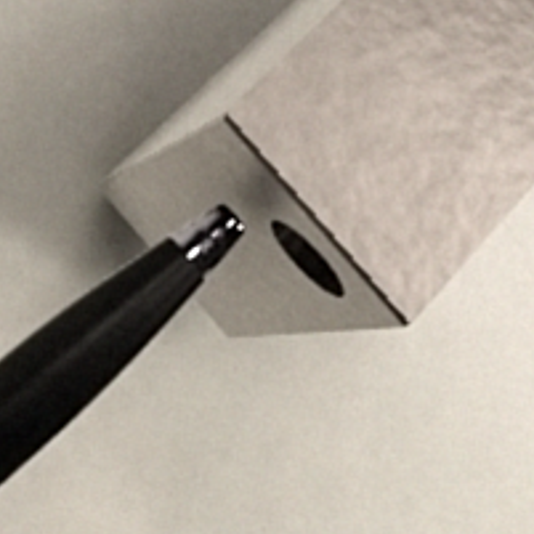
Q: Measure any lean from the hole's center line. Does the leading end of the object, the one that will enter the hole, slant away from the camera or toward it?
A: toward
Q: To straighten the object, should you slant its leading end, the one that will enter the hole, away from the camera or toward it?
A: away
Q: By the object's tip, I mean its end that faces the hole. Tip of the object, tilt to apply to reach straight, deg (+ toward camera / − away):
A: -5°
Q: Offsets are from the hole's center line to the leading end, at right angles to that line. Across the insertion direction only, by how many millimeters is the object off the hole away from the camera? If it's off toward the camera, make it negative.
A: +3 mm
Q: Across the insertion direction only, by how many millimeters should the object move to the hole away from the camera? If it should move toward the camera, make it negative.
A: -3 mm
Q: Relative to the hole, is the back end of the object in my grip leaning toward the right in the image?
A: No
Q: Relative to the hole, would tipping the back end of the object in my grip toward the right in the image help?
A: Yes
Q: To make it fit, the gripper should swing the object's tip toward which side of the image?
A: Left
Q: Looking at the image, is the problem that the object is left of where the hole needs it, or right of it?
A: It's left of it.
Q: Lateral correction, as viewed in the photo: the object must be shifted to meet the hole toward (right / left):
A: Right
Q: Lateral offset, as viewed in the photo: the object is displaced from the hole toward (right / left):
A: Left
